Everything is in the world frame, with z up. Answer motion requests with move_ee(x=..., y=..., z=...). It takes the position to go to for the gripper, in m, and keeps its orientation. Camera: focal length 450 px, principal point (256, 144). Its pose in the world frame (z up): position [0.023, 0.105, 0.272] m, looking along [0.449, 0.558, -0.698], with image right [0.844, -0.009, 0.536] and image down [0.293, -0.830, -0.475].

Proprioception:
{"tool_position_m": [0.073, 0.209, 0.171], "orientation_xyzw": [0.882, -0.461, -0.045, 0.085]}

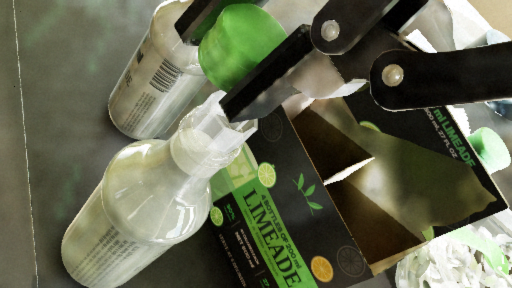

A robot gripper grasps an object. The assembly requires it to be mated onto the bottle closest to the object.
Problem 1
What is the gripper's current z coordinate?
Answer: 0.171 m
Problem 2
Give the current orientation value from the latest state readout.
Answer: [0.882, -0.461, -0.045, 0.085]
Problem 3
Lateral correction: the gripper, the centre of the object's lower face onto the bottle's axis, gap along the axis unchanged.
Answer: move_ee(x=0.082, y=0.202, z=0.171)
